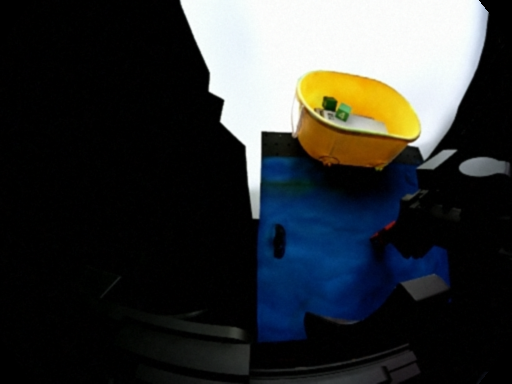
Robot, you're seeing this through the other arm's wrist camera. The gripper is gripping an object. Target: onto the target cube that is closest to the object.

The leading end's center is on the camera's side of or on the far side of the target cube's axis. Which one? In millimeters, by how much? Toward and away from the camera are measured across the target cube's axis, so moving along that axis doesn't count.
Unclear from this view: somewhere between 4 mm to the camera's side and 7 mm to the far side. I'd look again from closer, or from another side.
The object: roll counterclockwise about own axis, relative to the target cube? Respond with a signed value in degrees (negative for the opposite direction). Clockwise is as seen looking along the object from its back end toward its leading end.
-6
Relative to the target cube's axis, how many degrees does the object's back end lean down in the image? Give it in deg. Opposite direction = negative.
-4
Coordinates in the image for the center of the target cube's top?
(384, 237)
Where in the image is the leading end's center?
(386, 235)
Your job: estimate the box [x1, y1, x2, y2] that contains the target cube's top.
[376, 227, 392, 247]
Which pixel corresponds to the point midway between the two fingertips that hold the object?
(388, 231)
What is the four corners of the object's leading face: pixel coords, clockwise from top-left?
(377, 232), (387, 226), (394, 238), (384, 245)
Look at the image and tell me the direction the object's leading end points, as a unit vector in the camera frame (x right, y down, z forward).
[0.05, 0.49, 0.87]
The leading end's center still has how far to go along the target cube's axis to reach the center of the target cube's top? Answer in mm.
Unclear at this size: roughly 0 to 41 mm. A closer look would settle it.
